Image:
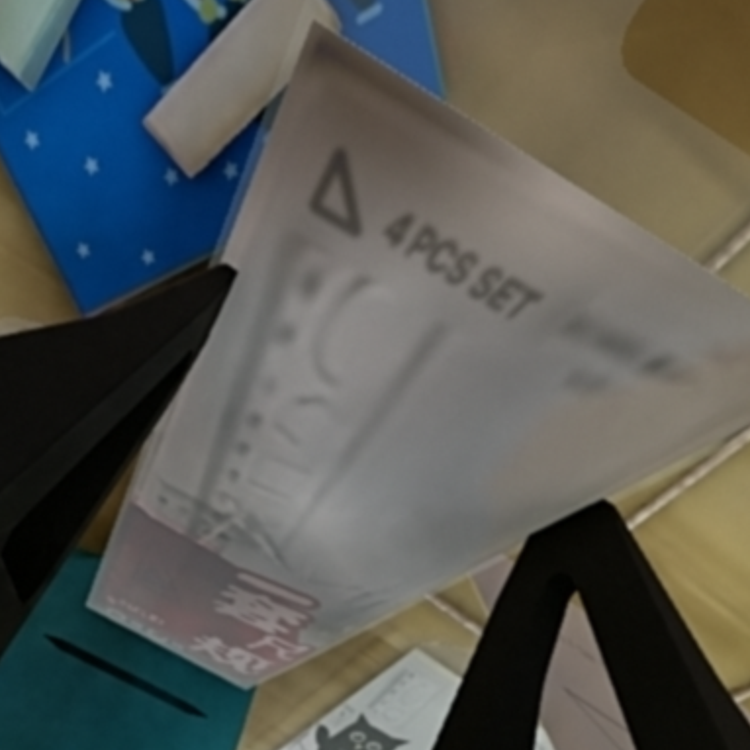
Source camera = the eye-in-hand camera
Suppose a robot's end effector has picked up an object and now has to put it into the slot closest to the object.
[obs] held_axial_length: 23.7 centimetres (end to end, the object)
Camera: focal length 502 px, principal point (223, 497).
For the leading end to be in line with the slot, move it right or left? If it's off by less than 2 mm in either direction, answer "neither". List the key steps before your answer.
Leading end at (166, 648), slot at (126, 676)
Gap along the axis ≈ 9.8 mm
Pushed straight in, it lands at (161, 654)
Its miss has a component of 33.4 px right
Scale that way ≈ 2.12 px/mm
Offset = 33.4 / 2.12 = 15.8 mm
=> left
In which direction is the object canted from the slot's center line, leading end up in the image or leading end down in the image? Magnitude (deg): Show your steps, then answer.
Leading end at (166, 648)
50 mm back along its center line: (197, 616)
If it were straight, that would be at (199, 609)
The difference has a component of 6.8 px down in the image
At about 2.49 px/mm, that's 6.8 / 2.49 = 2.7 mm
Its rear end leans asin(2.7 / 50) = 3° that way, so its leading end points up in the image
=> up, 3°
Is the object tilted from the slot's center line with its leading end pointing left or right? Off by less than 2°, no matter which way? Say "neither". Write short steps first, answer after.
Leading end at (166, 648)
50 mm back along its center line: (197, 616)
If it were straight, that would be at (199, 609)
The difference has a component of 1.7 px left
At about 2.51 px/mm, that's 1.7 / 2.51 = 0.7 mm
Its rear end leans asin(0.7 / 50) = 1° that way, so its leading end points right
=> neither
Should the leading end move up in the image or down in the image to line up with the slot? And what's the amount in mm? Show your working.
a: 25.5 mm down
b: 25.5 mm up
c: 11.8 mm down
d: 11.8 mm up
Leading end at (166, 648), slot at (126, 676)
Gap along the axis ≈ 9.8 mm
Pushed straight in, it lands at (161, 654)
Its miss has a component of 25.7 px up in the image
Scale that way ≈ 2.18 px/mm
Offset = 25.7 / 2.18 = 11.8 mm
=> c
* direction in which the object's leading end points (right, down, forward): [-0.33, 0.49, 0.81]
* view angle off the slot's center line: 17°
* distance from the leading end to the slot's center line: 19.6 mm
